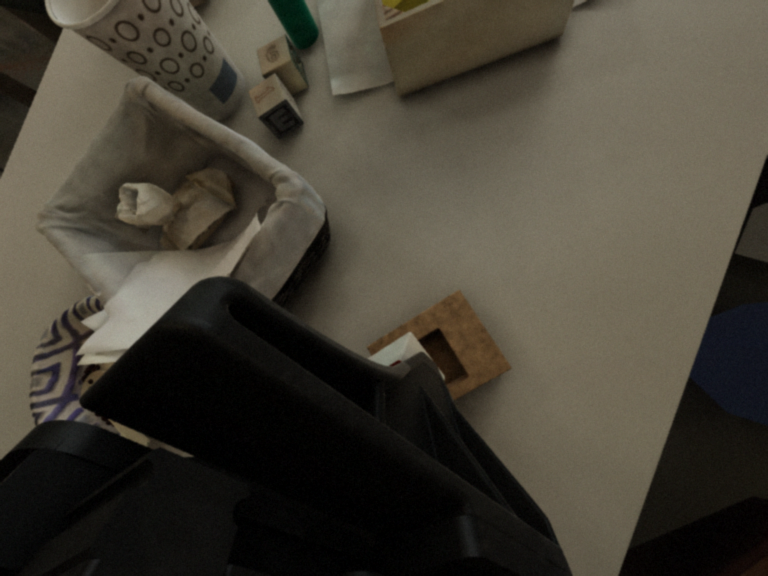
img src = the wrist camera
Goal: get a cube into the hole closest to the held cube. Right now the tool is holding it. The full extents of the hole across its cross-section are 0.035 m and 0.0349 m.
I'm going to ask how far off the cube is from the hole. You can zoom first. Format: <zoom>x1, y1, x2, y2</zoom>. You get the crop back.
<zoom>330, 250, 490, 410</zoom>
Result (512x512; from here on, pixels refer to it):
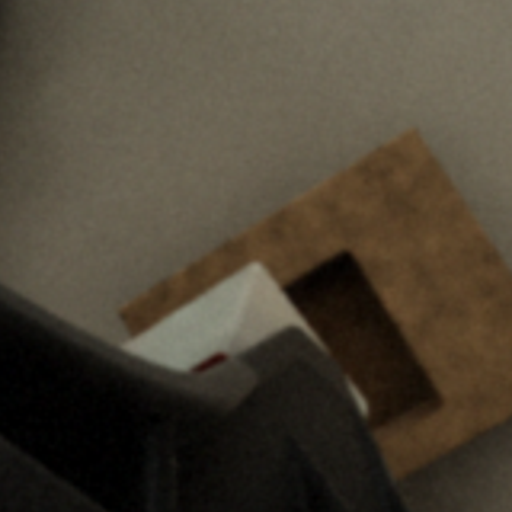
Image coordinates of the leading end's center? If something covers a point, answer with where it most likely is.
(239, 377)
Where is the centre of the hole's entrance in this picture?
(319, 369)
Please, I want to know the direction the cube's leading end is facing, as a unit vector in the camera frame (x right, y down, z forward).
[0.23, -0.23, 0.94]
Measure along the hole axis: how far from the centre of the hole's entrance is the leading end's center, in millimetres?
Hard to tell when looking along the axis: about 33 to 53 mm. A look from the side would help.
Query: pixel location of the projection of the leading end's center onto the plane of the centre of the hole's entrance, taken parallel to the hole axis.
(274, 350)
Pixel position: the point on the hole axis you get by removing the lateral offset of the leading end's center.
(295, 400)
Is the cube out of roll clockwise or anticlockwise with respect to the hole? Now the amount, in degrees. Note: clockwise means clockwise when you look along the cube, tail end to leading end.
2.1° anticlockwise
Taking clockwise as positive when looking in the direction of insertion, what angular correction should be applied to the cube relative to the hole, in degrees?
2.1°
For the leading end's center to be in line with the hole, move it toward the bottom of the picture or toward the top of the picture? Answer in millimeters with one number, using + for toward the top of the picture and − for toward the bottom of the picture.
-3.3
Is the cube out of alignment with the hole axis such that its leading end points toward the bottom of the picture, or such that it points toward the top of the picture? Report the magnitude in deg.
Can't tell exactly from this view: probably between 25.0° up and 5.0° down. A closer look or another angle would help.
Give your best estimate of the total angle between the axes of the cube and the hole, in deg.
20.3
